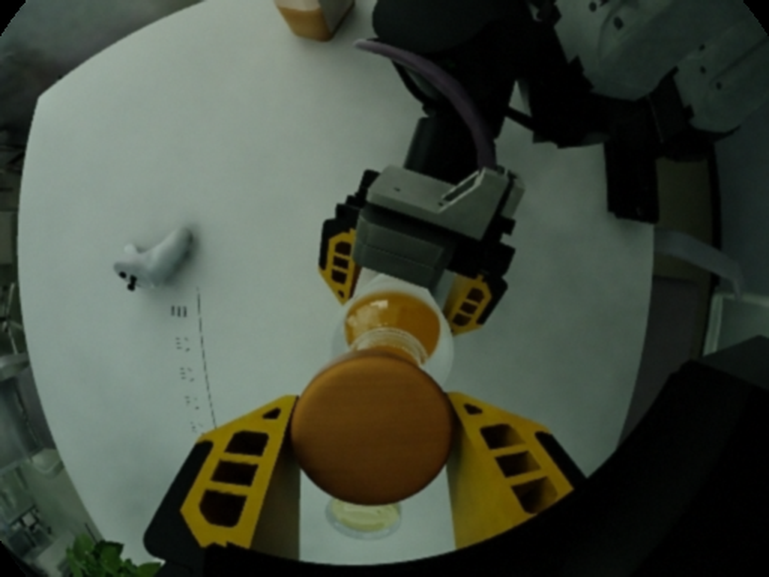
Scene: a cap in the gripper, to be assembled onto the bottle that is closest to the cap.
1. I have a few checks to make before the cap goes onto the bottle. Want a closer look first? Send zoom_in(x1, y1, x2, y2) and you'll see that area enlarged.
zoom_in(220, 240, 460, 480)
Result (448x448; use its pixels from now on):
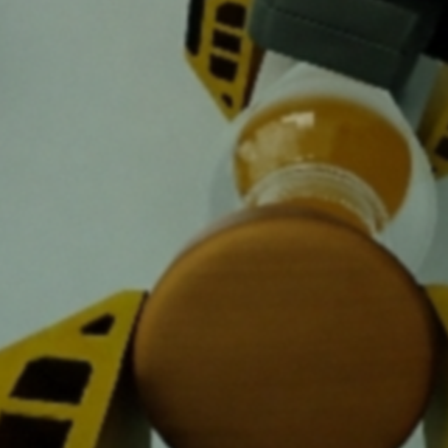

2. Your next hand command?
Tilt the cap's back end 7° left and 14° to the far side, pivoting on its leading end. Shift the cap 3.2 mm right and 9.2 mm to the near side. Then push it straight on.

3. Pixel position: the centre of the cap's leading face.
(280,325)

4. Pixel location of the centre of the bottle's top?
(307,266)

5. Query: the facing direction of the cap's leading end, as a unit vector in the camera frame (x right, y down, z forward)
[-0.10, 0.10, 0.99]

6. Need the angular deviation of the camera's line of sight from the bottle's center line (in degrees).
24

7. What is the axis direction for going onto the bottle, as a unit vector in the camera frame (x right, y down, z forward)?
[0.06, -0.12, 0.99]

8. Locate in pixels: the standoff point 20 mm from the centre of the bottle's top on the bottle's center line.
(300,310)

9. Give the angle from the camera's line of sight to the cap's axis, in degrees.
17

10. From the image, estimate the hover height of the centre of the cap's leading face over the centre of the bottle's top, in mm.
10.6

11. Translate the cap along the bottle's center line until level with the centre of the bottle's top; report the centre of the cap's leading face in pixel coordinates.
(285,301)

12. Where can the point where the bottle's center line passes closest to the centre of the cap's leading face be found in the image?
(304,287)
